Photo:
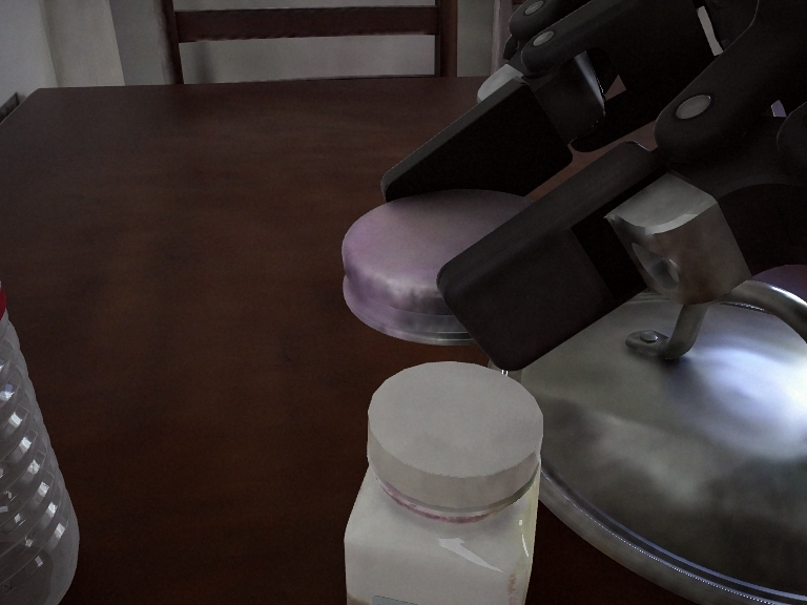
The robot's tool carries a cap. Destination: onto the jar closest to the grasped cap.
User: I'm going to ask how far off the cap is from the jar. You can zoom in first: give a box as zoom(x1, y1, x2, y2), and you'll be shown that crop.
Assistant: zoom(200, 145, 660, 605)
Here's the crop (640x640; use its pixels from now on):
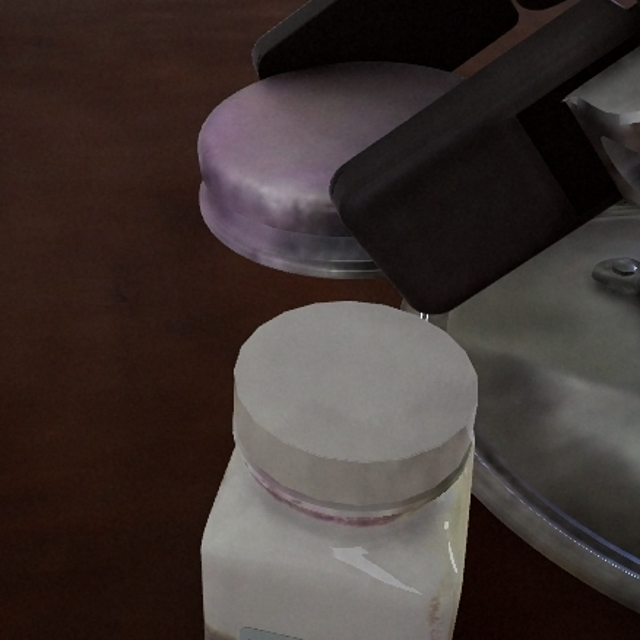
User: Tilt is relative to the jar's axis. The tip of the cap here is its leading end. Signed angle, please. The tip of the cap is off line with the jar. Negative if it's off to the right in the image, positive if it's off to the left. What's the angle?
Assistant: -6°
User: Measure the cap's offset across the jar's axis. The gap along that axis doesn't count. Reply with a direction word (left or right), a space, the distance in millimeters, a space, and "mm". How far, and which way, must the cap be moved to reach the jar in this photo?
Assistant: right 1.7 mm
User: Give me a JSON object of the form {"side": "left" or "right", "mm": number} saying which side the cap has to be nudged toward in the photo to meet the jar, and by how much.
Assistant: {"side": "right", "mm": 1.7}
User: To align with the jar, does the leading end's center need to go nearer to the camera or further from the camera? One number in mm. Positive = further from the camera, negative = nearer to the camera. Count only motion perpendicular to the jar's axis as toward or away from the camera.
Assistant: 1.1
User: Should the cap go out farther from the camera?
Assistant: Yes
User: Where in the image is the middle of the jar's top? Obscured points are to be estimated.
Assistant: (355, 372)
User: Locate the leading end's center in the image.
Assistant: (358, 190)
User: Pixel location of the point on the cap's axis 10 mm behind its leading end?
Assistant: (355, 125)
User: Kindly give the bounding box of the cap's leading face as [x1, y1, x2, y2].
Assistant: [200, 121, 520, 281]
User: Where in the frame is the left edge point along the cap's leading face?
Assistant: (201, 191)
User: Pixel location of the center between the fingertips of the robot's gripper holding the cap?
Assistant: (316, 180)
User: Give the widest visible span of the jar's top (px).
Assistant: 245
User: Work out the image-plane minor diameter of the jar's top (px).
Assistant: 159
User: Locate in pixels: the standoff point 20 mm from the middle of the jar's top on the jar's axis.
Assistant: (364, 268)
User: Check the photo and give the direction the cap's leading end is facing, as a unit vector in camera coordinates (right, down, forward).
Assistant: [0.07, 0.86, 0.51]
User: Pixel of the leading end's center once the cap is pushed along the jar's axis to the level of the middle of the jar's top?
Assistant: (344, 376)
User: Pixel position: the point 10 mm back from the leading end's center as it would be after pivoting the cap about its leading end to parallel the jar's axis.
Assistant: (362, 125)
